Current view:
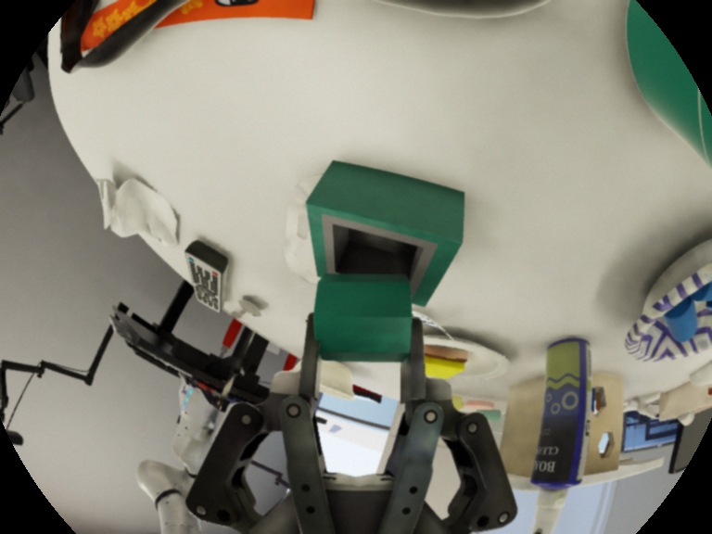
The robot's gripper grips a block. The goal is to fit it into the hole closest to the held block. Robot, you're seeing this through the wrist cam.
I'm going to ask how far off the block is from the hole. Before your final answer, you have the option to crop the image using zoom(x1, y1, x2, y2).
zoom(290, 230, 500, 440)
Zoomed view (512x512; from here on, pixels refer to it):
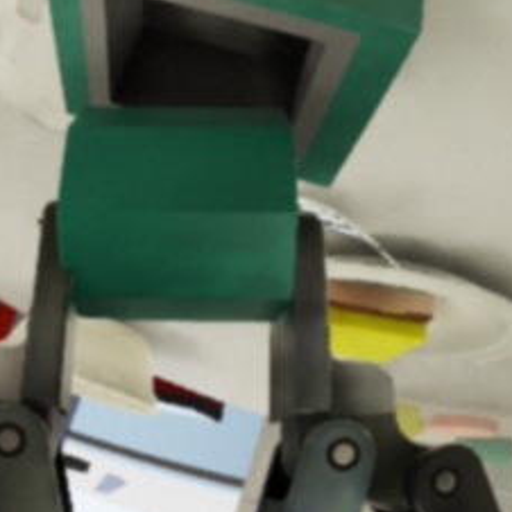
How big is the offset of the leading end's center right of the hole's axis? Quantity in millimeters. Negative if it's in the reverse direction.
-0.5
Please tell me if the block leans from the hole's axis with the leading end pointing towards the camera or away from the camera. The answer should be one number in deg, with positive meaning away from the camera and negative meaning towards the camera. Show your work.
If it were straight, the block would be seen about 61° from end-on
It's seen about 59° from end-on
Its rear end leans 61 - 59 = 2° towards the camera, so its leading end points away from the camera
So: 2
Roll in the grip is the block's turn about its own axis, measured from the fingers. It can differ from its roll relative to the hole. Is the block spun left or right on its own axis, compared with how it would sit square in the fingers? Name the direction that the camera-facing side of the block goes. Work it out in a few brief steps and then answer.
Across its leading end, its midline runs from (89, 127) to (279, 129)
Square in the fingers, that would run from (88, 121) to (277, 134)
So it's rolled about 7° left
So: Left
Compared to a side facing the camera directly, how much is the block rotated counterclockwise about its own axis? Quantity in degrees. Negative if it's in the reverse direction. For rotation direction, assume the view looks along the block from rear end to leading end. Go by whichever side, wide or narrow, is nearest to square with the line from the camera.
2
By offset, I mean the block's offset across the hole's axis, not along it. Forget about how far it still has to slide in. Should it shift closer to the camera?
Yes
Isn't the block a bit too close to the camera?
No
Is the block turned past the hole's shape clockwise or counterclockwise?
counterclockwise
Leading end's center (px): (183, 128)
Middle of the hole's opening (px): (203, 77)
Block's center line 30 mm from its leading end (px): (179, 264)
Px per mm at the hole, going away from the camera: 2.8
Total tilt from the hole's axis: 15°
